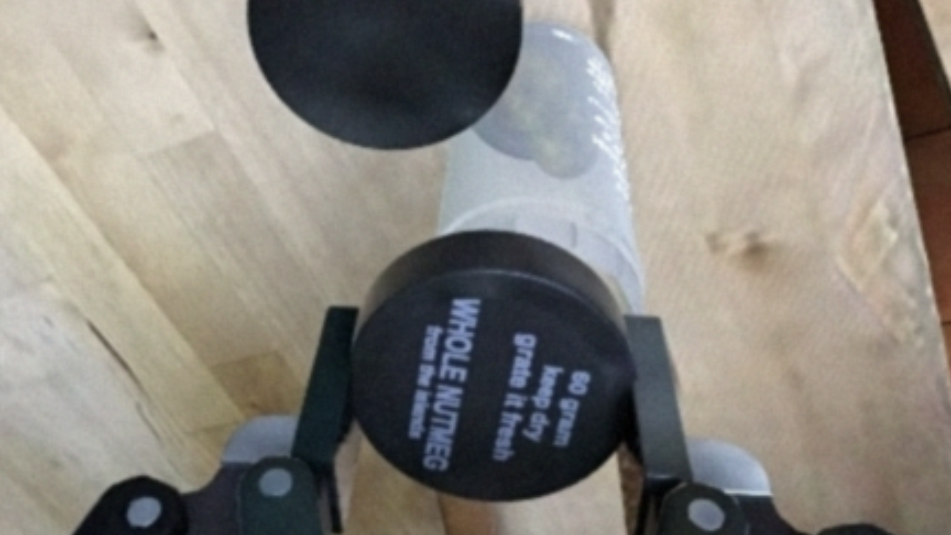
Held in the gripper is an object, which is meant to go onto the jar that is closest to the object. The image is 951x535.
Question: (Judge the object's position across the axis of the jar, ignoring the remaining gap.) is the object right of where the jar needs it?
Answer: no
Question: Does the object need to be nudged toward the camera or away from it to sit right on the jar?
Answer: Away from it
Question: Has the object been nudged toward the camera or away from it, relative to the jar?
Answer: Toward it
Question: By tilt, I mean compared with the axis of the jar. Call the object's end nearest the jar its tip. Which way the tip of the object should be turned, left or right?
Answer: It should be turned to the right.
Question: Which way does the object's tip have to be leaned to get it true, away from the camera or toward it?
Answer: Toward
